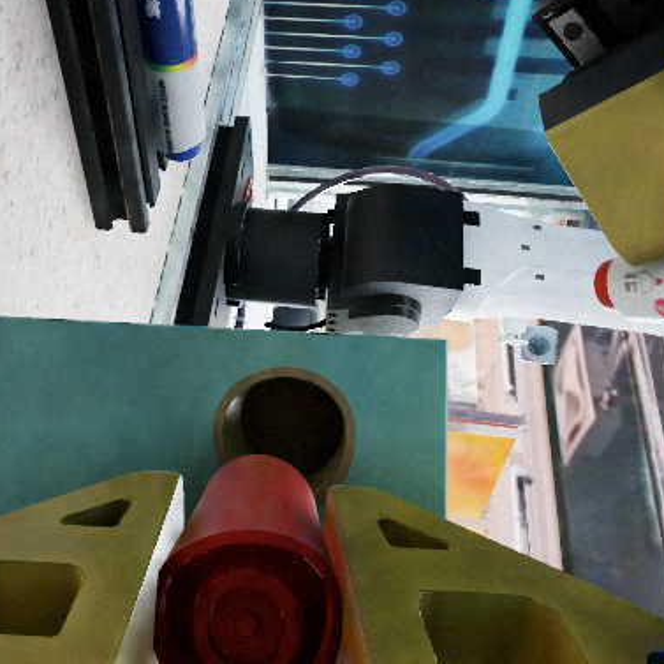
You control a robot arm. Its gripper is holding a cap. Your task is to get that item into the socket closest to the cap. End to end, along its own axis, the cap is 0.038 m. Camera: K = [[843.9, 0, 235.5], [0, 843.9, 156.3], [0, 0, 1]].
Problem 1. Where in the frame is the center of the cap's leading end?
(258, 514)
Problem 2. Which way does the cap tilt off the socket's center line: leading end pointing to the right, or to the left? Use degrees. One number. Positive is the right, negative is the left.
-4
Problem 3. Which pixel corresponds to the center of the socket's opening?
(284, 438)
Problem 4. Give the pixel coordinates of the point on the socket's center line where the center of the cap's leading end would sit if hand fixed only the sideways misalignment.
(281, 443)
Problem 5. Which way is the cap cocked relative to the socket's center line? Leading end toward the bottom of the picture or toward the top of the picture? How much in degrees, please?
3° up
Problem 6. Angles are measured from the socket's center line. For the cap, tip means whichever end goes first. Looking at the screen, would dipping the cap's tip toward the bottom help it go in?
Yes
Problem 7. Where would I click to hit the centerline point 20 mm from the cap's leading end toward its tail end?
(253, 564)
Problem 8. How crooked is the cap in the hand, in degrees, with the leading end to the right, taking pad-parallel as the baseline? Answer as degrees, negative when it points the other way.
+1
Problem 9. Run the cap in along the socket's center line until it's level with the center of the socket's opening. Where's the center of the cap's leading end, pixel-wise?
(261, 506)
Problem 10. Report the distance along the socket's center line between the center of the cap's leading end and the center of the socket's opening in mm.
Unclear when looking along the axis: about 0 to 7 mm. A side view would help.
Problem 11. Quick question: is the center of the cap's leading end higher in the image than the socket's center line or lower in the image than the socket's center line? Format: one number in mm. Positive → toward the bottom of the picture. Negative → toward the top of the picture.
+9
